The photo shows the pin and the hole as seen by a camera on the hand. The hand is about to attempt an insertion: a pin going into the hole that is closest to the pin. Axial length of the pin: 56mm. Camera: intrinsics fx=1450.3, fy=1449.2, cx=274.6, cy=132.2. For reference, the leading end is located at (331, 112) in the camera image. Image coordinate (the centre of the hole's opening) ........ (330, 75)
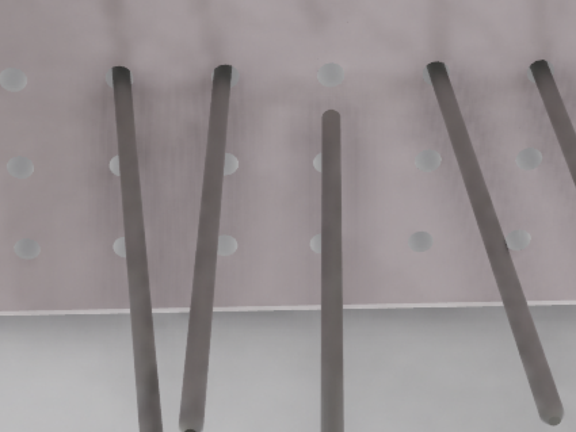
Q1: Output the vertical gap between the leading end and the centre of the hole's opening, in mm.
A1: 6.9

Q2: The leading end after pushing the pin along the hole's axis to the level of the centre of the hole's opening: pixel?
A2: (326, 74)

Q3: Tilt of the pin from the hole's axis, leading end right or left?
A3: Right

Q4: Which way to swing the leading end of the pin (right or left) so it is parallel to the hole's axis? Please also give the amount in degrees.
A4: 5° left

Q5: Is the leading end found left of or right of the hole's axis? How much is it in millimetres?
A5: 0.4 mm left

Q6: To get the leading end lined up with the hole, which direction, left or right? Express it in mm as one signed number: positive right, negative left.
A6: 0.4

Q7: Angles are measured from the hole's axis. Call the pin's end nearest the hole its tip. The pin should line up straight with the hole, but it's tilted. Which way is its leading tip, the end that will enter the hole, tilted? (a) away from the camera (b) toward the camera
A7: b

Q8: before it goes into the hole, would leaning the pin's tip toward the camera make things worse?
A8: yes
